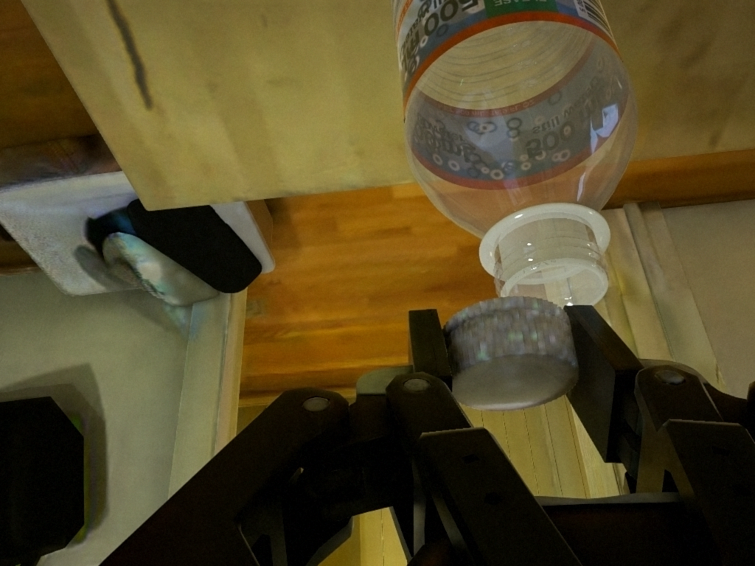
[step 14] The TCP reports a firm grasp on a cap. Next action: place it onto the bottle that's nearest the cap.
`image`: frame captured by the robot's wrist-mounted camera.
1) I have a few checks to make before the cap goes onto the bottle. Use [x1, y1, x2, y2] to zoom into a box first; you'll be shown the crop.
[310, 130, 680, 500]
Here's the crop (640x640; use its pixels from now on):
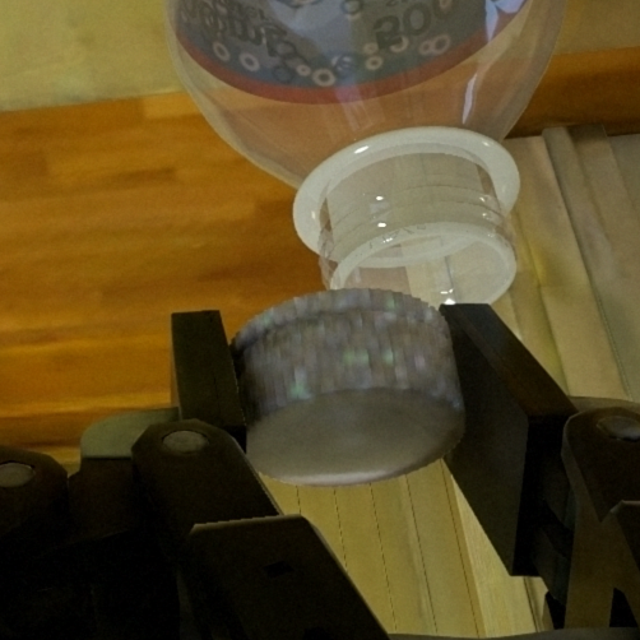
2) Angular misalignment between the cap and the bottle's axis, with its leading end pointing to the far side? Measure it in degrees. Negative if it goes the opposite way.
0
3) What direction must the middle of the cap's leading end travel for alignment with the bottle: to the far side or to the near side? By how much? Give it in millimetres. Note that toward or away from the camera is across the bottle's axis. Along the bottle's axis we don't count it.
Near side, 2 mm
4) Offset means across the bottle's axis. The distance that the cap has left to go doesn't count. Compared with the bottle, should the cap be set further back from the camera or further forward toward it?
Further forward
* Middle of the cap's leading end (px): (336, 346)
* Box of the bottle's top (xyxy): [331, 230, 516, 331]
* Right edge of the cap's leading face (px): (448, 327)
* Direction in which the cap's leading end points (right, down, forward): [-0.04, -0.82, 0.57]
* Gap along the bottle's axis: 6 mm
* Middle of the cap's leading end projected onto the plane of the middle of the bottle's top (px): (330, 308)
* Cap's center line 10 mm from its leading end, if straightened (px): (346, 411)
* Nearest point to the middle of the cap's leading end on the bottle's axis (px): (431, 322)
